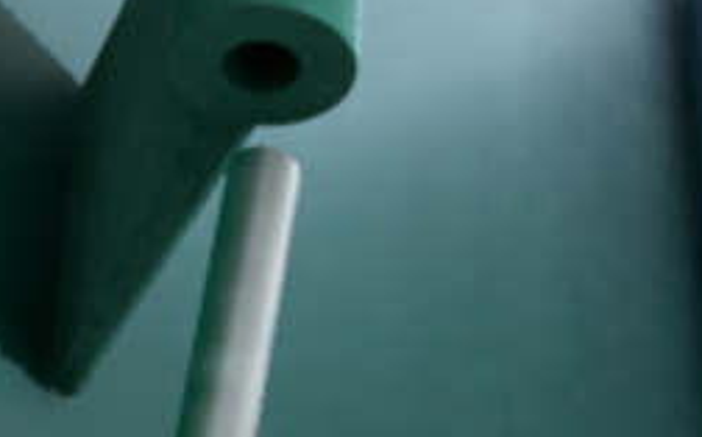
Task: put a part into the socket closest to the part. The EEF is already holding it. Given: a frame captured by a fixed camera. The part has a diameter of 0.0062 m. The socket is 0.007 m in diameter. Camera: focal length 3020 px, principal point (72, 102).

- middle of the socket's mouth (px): (261, 66)
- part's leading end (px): (265, 165)
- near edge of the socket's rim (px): (263, 40)
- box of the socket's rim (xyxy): [220, 40, 302, 92]
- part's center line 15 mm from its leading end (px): (240, 301)
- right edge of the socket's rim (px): (302, 69)
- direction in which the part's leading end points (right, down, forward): [0.18, -0.72, 0.67]
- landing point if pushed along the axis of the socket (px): (269, 97)
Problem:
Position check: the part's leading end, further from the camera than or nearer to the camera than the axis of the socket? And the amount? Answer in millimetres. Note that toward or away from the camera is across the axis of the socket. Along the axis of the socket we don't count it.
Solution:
4.0 mm further
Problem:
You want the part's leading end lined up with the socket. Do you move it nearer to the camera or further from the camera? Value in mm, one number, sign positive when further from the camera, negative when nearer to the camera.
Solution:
-4.0
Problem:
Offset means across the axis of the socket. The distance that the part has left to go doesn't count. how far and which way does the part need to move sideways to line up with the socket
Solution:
0.8 mm left
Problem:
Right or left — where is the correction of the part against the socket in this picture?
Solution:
Left
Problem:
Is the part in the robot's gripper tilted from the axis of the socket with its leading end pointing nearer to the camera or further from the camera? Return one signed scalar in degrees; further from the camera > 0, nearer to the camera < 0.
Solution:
4
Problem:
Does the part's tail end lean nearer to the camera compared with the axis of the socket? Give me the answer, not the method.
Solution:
yes
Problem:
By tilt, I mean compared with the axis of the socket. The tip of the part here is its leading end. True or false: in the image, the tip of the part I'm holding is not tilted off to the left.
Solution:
True
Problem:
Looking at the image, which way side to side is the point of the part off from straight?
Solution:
Right
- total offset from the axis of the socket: 4.1 mm
